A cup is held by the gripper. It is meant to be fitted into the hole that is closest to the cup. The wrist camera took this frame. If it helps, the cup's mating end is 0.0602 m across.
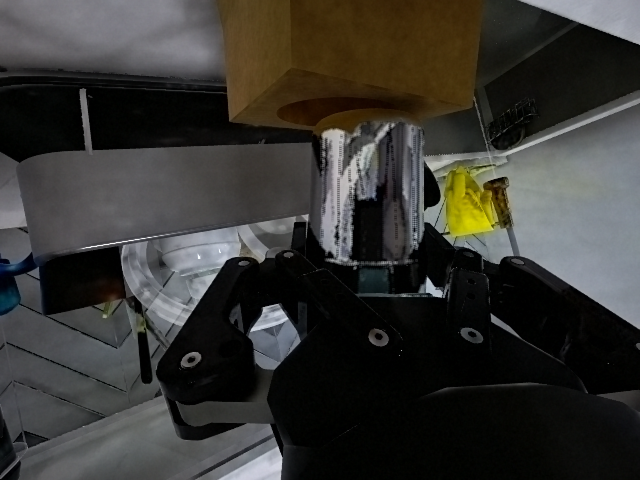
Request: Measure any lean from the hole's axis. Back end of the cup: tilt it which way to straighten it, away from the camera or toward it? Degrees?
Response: Away from the camera, 4°
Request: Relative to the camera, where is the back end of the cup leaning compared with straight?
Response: Toward the camera
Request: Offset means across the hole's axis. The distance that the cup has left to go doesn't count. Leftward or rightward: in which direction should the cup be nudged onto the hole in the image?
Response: Leftward
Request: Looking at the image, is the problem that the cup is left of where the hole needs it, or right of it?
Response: It's right of it.
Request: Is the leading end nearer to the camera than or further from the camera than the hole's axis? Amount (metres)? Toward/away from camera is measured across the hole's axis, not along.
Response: Hard to tell from this view: somewhere between 0.0060 m nearer and 0.0040 m further. A closer look or another angle would help.
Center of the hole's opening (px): [337, 115]
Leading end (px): [366, 123]
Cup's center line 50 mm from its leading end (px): [364, 218]
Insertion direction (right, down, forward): [0.00, -0.98, -0.21]
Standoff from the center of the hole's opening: 0.0048 m
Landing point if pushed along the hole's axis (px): [366, 114]
